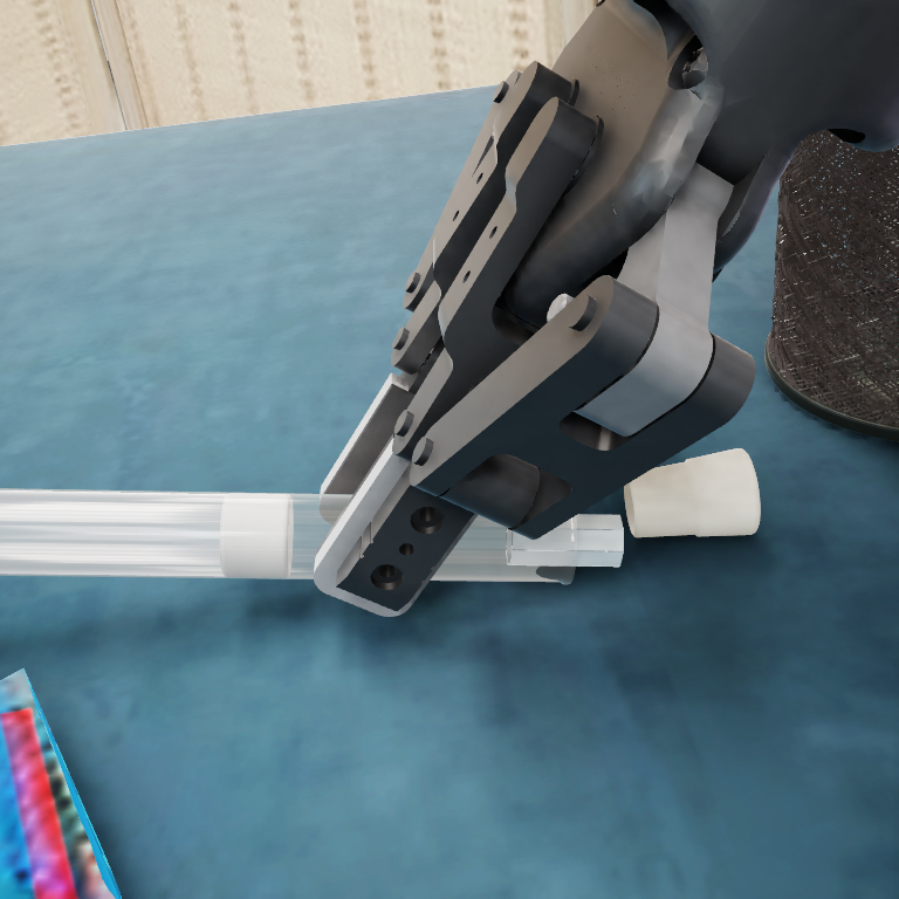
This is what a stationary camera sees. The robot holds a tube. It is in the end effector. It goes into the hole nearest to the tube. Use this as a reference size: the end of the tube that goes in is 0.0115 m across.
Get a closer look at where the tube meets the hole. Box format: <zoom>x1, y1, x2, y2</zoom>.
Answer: <zoom>500, 410, 760, 670</zoom>
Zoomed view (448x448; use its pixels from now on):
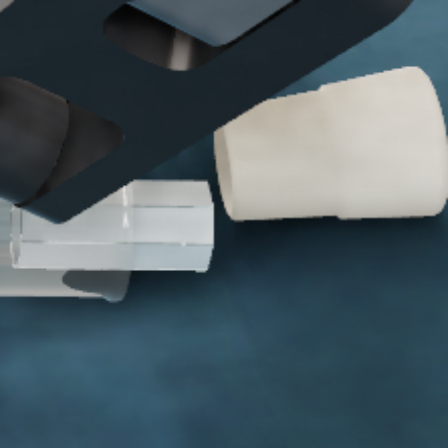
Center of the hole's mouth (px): (223, 165)
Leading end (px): (203, 225)
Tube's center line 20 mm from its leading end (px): (49, 223)
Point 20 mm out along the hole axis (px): (71, 184)
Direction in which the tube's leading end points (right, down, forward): [1.00, 0.02, 0.08]
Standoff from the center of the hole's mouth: 0.40 cm
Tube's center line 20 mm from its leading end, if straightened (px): (49, 244)
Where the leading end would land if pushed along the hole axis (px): (233, 222)

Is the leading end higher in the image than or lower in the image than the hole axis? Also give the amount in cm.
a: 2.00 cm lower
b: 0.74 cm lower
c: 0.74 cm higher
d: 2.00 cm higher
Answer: b

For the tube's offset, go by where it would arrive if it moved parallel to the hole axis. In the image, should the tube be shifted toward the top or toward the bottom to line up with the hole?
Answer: Toward the top

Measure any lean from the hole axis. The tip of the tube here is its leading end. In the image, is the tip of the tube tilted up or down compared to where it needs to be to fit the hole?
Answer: down

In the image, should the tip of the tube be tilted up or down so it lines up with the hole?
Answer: up

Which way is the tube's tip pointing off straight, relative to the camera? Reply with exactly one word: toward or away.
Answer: away

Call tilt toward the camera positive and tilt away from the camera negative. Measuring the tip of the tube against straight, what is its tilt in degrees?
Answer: -7°
